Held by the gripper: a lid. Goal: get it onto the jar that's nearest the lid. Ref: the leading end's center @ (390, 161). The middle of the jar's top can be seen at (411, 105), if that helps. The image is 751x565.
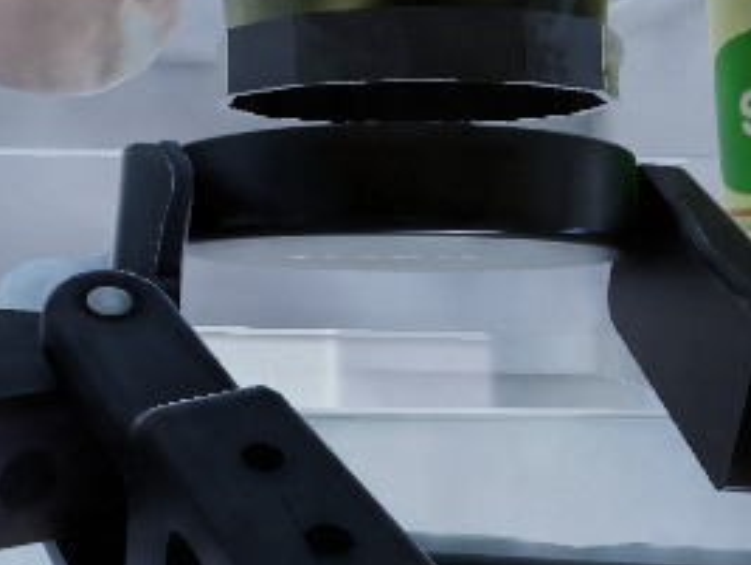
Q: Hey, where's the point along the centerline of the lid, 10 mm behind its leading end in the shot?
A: (392, 240)
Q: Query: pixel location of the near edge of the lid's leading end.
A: (387, 120)
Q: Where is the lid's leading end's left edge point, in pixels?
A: (165, 162)
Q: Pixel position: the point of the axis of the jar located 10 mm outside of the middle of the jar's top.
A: (413, 180)
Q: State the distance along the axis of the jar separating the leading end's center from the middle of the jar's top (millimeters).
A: 8.0
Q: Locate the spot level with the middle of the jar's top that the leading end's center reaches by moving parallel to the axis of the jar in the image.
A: (389, 100)
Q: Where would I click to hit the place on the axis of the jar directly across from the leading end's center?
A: (412, 165)
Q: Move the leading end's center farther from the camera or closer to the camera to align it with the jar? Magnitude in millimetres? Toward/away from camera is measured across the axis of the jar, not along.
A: Hard to tell from this view: somewhere between 1.0 mm closer and 13.0 mm farther. A closer look or another angle would help.
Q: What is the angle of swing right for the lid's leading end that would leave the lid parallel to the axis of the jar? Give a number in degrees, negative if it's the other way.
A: 0
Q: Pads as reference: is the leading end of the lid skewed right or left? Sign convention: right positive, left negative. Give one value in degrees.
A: -1
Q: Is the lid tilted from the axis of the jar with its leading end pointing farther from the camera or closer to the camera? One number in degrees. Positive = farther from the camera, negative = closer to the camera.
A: 4
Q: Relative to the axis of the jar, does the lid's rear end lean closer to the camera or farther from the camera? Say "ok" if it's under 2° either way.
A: closer
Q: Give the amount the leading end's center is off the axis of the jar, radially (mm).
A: 6.7
